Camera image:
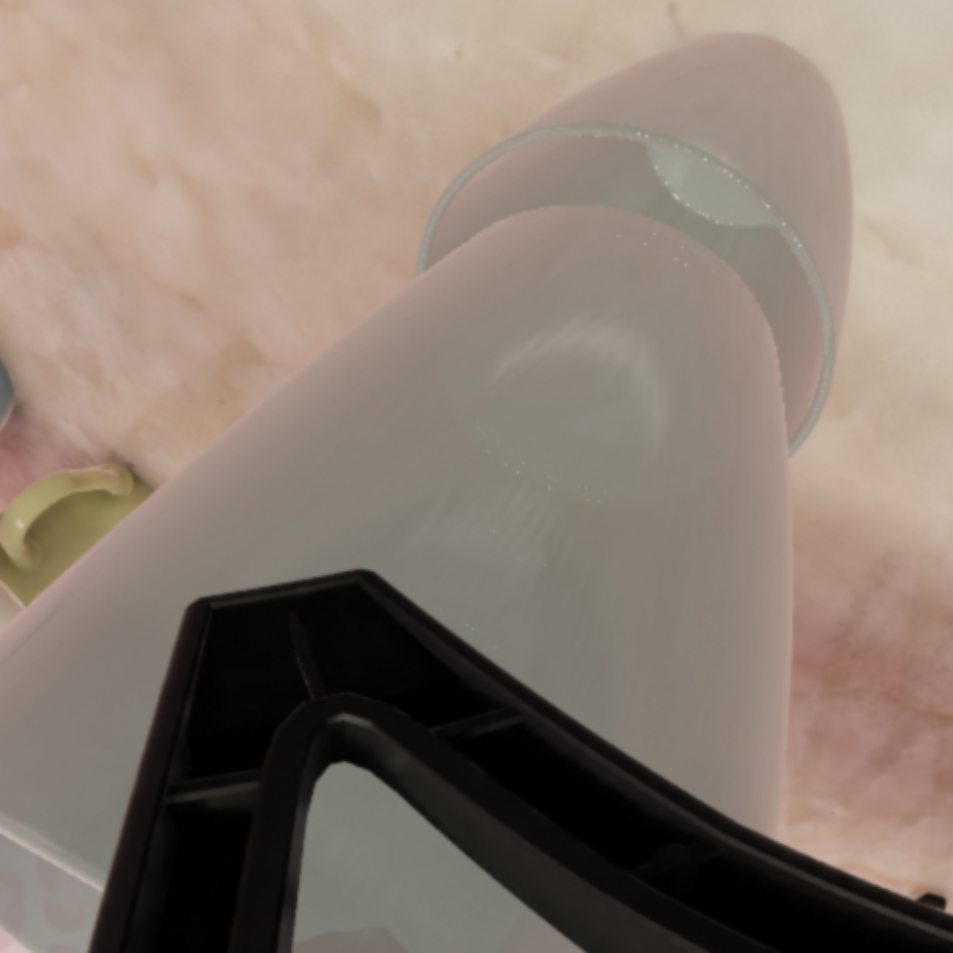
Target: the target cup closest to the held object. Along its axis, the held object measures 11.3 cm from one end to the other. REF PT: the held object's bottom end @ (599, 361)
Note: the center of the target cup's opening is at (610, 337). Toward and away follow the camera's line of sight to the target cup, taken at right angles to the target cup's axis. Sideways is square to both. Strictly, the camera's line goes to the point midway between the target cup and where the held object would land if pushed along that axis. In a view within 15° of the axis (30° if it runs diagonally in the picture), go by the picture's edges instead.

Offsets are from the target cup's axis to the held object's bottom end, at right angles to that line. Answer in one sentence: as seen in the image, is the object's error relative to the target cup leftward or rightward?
Its error is rightward.
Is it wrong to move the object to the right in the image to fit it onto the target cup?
Yes
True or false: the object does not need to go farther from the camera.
False
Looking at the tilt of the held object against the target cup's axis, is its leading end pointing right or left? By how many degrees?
6° left
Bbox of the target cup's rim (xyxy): [423, 136, 821, 501]
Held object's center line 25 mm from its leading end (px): (553, 461)
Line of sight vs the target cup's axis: 36°
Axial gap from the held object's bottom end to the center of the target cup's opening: 16.6 mm
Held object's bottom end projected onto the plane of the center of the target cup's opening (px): (632, 313)
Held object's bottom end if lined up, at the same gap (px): (576, 386)
